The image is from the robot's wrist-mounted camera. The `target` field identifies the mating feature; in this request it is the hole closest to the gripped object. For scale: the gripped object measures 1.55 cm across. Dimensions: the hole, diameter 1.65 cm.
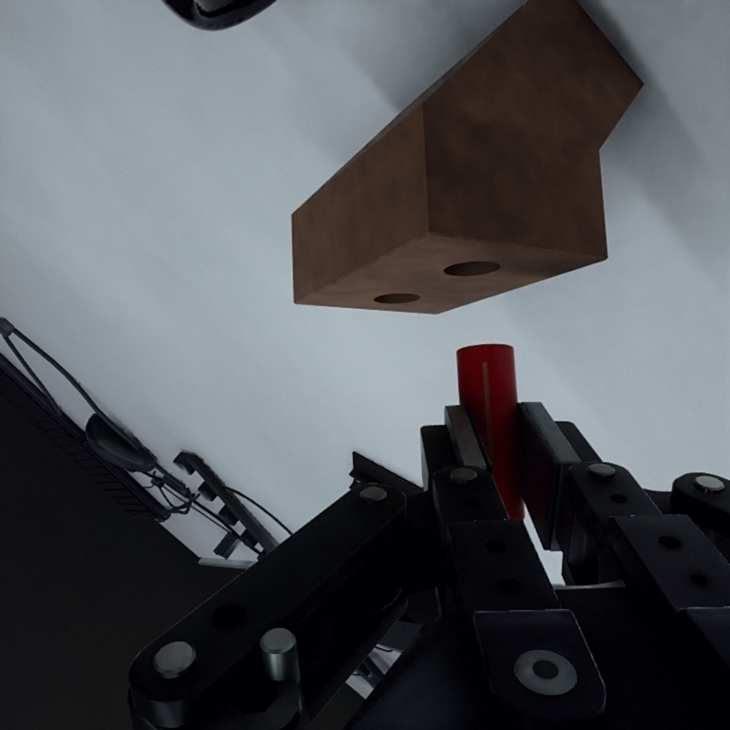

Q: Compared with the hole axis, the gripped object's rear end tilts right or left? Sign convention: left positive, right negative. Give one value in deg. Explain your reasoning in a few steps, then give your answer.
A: Leading end at [484, 349]
30 mm back along its center line: [492, 460]
If it were straight, that would be at [491, 460]
The difference has a component of 0.7 px right
At about 3.85 px/mm, that's 0.7 / 3.85 = 0.2 mm
Its rear end leans asin(0.2 / 30) = 0° that way
Final answer: 0
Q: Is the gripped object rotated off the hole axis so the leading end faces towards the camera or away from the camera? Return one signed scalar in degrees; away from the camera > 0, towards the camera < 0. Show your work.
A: If it were straight, the gripped object would be seen about 83° from end-on
It's seen about 79° from end-on
Its rear end leans 83 - 79 = 4° towards the camera, so its leading end points away from the camera
Final answer: 4
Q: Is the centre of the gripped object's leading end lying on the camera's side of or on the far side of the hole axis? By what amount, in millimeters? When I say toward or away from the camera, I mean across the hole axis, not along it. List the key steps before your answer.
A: Leading end at [484, 349], hole at [471, 269]
Gap along the axis ≈ 25.2 mm
Pushed straight in, it lands at [479, 258]
Its miss has a component of 9.6 px towards the camera
Scale that way ≈ 0.92 px/mm
Offset = 9.6 / 0.92 = 10.4 mm
Final answer: Camera's side, 10.4 mm
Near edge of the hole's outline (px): [471, 261]
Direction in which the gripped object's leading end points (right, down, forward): [-0.03, -0.98, 0.17]
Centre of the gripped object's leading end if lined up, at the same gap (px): [476, 354]
